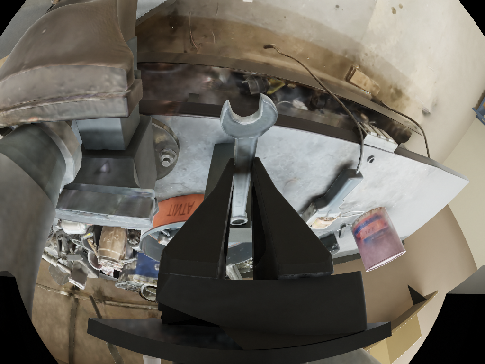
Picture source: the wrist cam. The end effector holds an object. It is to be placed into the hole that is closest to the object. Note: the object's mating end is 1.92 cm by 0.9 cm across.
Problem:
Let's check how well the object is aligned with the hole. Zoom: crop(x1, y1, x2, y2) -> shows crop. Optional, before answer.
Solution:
crop(180, 150, 280, 250)
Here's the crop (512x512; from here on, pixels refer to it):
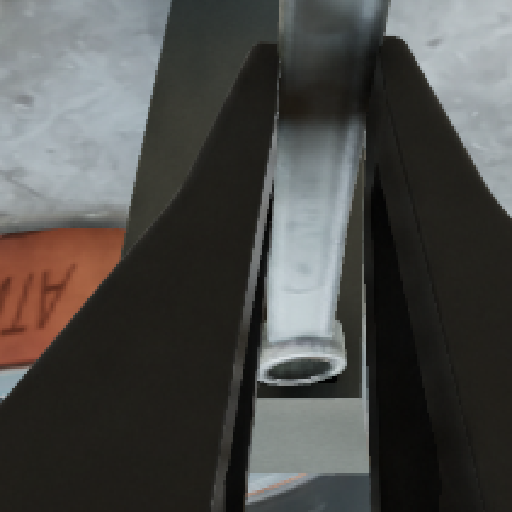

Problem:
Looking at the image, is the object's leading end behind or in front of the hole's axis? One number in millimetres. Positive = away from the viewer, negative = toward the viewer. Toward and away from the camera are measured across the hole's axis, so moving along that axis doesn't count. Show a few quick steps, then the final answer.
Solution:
Leading end at (295, 365), hole at (290, 362)
Gap along the axis ≈ 4.2 mm
Pushed straight in, it lands at (297, 374)
Its miss has a component of 14.1 px toward the viewer
Scale that way ≈ 3.99 px/mm
Offset = 14.1 / 3.99 = 3.5 mm
Answer: -3.5

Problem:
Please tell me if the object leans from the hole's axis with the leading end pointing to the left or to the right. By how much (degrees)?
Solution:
left, 6°

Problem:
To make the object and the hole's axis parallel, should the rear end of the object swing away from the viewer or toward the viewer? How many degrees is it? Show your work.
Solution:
Leading end at (295, 365)
50 mm back along its center line: (307, 271)
If it were straight, that would be at (266, 227)
The difference has a component of 47.2 px toward the viewer
At about 4.77 px/mm, that's 47.2 / 4.77 = 9.9 mm
Its rear end leans asin(9.9 / 50) = 11° that way, so its leading end points away from the viewer
Answer: away, 11°

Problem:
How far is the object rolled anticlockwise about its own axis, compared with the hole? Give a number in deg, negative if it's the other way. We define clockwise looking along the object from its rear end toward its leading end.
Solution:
9

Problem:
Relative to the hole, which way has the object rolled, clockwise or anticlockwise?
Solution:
anticlockwise

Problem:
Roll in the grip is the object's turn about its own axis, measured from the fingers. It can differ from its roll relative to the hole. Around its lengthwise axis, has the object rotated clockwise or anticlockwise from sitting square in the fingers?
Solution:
anticlockwise
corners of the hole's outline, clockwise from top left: (244, 340), (338, 340), (337, 383), (240, 383)
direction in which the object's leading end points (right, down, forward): [-0.06, 0.50, 0.86]
